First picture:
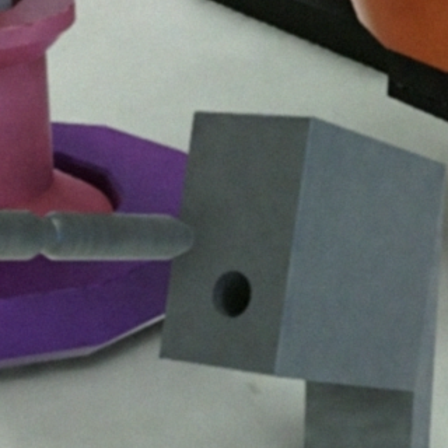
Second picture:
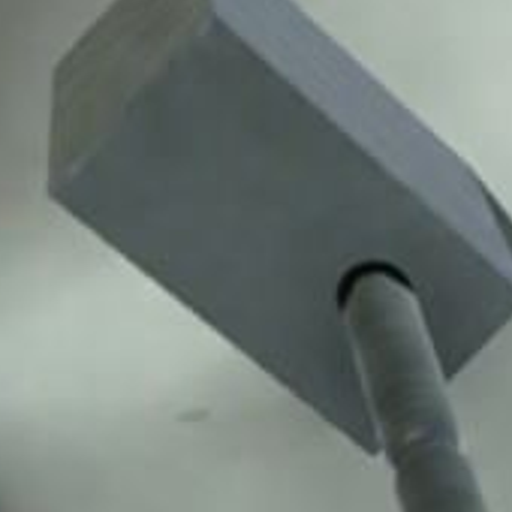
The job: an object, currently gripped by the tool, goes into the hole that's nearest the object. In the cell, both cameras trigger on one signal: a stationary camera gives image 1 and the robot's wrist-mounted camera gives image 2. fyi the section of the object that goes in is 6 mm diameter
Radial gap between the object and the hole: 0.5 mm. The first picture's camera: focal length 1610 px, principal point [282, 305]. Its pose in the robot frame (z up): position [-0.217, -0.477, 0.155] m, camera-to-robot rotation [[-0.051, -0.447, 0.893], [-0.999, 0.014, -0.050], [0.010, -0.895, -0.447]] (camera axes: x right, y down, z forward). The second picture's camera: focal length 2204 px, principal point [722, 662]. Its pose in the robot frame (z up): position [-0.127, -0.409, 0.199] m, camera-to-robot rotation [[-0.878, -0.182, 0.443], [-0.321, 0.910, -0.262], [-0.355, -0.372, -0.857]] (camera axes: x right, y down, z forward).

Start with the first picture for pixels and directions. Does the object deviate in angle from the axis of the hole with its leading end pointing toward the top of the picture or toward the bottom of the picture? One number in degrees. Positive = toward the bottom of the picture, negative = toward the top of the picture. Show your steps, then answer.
Leading end at [186, 237]
30 mm back along its center line: [22, 234]
If it were straight, that would be at [38, 205]
The difference has a component of 31.8 px toward the bottom of the picture
At about 8.23 px/mm, that's 31.8 / 8.23 = 3.9 mm
Its tail end leans asin(3.9 / 30) = 7° that way, so its leading end points toward the top of the picture
Answer: -7
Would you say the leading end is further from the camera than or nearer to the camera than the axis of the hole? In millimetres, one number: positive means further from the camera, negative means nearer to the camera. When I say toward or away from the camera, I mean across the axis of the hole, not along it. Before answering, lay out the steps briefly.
The first picture: leading end at [186, 237], hole at [231, 294]
The second picture: leading end at [373, 289], hole at [374, 297]
Let g be the gap along the axis, d the offset away from the first picture's camera, and s the offset downward in the first picture
s ≈ -6.6 mm
In the first picture it looks 7.4 mm out along the axis: 0.58 g + 0.81 d + 0.02 s = 7.4
In the second picture it looks 0.1 mm across the axis (right is positive): -0.89 d + 0.46 s = 0.1
Solving: g = 17.9 mm, d = -3.5 mm
Answer: -3.5
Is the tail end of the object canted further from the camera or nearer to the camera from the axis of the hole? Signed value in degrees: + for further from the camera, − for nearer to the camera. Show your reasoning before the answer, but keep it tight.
If it were straight, the object would be seen about 38° from end-on
It's seen about 42° from end-on
Its tail end leans 42 - 38 = 4° further from the camera, so its leading end points nearer to the camera
Answer: 4
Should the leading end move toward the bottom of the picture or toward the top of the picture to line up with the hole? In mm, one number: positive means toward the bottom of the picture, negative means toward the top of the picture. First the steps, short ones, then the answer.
Leading end at [186, 237], hole at [231, 294]
Gap along the axis ≈ 17.9 mm
Pushed straight in, it lands at [260, 253]
Its miss has a component of 45.3 px toward the top of the picture
Scale that way ≈ 6.83 px/mm
Offset = 45.3 / 6.83 = 6.6 mm
Answer: 6.6
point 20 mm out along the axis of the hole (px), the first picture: [147, 279]
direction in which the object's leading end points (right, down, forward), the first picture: [0.62, -0.02, 0.79]
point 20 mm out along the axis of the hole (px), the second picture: [400, 381]
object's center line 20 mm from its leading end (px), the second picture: [413, 415]
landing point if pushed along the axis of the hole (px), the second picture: [351, 219]
